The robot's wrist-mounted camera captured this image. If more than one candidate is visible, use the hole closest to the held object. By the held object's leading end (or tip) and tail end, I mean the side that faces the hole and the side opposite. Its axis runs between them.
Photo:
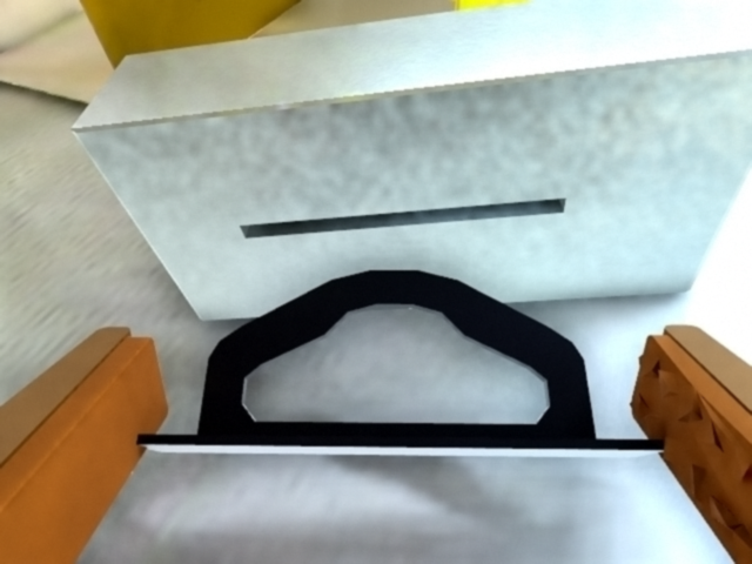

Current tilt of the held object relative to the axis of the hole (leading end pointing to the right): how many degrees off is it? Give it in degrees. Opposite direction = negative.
-1.0
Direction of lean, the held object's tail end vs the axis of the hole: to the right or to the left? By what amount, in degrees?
Right, 1.0°
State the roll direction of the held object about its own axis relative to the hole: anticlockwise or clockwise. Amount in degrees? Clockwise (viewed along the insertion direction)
Clockwise, 7.3°
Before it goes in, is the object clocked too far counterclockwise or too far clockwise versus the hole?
clockwise
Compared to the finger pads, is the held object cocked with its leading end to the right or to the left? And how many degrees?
Right, 0.4°
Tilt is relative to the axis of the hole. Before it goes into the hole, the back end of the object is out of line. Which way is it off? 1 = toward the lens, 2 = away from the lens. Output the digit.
2
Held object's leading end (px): [394, 272]
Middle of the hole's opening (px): [396, 219]
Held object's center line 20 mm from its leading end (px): [394, 413]
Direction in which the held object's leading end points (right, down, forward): [0.01, -0.92, 0.40]
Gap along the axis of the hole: 11.3 mm
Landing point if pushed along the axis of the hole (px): [395, 219]
